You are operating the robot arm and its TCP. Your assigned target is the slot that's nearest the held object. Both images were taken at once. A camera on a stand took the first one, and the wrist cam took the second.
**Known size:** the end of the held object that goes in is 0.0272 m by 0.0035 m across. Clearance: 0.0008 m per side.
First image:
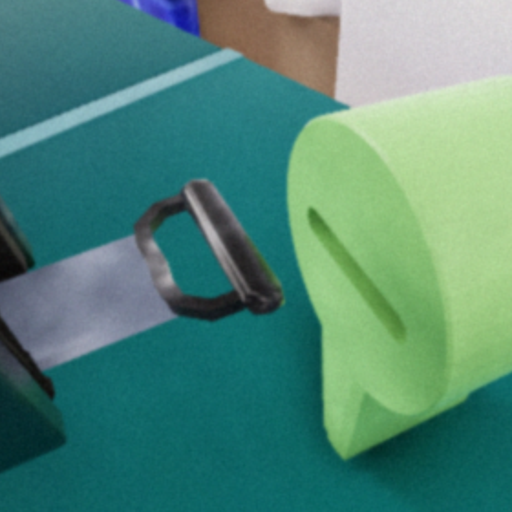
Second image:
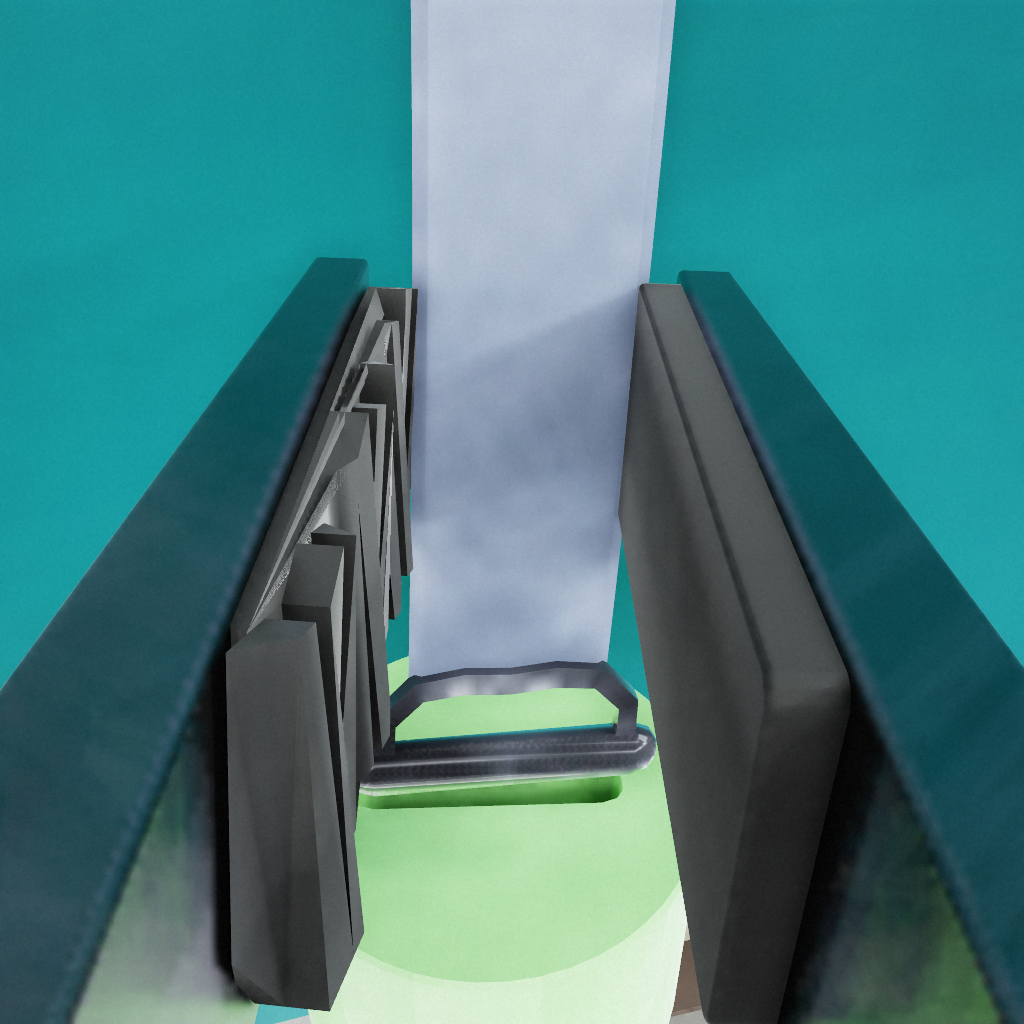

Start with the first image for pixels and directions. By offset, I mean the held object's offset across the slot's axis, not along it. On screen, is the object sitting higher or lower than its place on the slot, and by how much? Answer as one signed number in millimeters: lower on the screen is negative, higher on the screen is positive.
+9 mm

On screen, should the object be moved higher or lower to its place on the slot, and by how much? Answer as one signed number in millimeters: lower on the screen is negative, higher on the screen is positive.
-9 mm

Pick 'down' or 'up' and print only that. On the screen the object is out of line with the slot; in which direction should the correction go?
down

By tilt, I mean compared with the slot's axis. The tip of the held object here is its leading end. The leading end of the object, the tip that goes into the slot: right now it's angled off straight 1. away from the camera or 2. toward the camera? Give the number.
2

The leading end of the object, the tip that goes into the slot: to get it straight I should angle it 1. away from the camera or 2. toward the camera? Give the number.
1

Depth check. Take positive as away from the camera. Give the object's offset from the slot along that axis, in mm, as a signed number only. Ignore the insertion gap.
-8

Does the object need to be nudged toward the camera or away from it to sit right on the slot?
Away from it

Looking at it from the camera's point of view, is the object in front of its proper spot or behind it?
front

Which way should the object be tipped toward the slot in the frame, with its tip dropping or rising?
dropping

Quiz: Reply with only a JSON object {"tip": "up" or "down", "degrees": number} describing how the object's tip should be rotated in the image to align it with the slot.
{"tip": "down", "degrees": 6}

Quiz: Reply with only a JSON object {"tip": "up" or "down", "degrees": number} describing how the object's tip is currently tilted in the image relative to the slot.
{"tip": "up", "degrees": 6}
